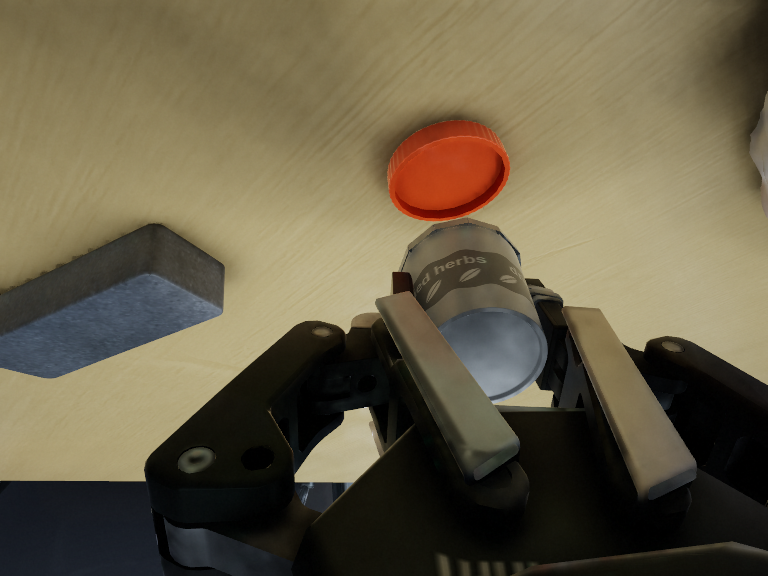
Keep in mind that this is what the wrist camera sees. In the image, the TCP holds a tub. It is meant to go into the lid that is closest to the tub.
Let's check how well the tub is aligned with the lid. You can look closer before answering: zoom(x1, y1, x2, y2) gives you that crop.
zoom(260, 70, 690, 500)
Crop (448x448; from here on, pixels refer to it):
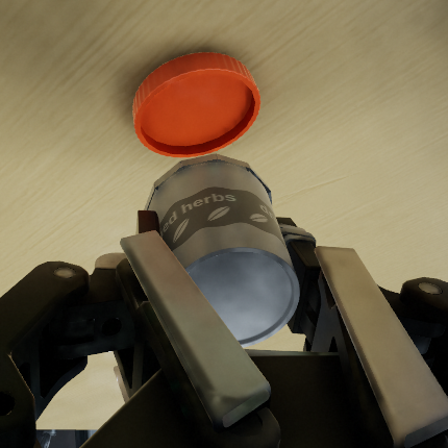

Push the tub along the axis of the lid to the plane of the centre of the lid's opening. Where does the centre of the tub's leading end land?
[184, 116]

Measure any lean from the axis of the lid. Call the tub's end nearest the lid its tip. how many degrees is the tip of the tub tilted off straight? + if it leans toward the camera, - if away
-28.6°

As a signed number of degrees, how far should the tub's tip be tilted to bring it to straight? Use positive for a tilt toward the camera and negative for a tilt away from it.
+28.6°

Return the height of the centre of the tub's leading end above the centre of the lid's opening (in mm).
45.7 mm

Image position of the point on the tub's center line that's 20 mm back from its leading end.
[216, 243]

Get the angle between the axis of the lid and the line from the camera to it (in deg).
49.7 degrees

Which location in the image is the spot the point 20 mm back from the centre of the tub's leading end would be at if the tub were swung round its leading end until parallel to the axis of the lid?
[219, 262]

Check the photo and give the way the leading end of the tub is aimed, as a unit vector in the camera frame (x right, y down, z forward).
[-0.02, -0.52, 0.85]

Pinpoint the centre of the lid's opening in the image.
[197, 117]

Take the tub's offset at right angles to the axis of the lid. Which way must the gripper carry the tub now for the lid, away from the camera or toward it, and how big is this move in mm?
Away from the camera, 2.8 mm.

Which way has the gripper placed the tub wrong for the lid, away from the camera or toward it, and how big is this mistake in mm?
Toward the camera, 2.8 mm.

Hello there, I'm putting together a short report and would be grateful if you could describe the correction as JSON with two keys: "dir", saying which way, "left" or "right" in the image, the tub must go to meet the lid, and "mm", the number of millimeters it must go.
{"dir": "right", "mm": 5.1}

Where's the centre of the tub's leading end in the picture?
[207, 212]

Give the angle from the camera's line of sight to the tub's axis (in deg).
31.4 degrees
